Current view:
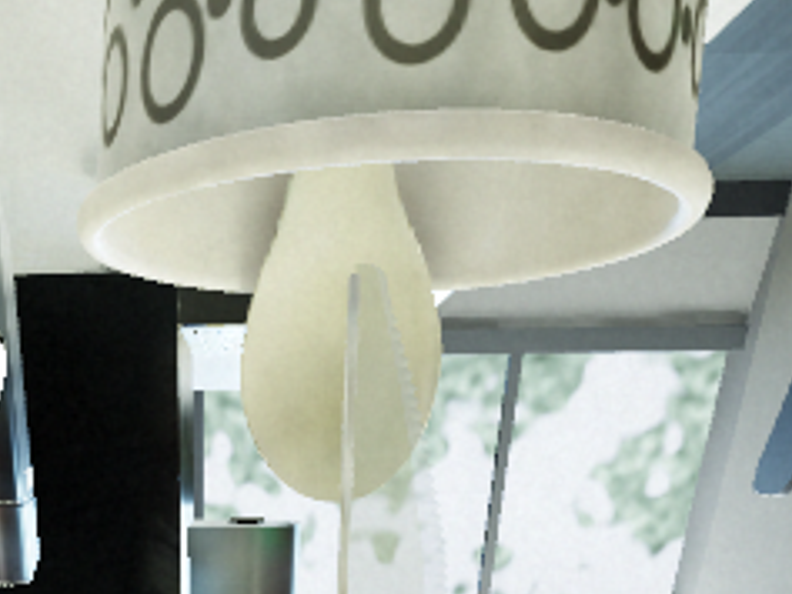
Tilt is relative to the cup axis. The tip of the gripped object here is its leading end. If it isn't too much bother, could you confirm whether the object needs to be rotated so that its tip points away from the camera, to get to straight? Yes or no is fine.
No
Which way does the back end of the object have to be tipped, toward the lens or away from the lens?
Away from the lens
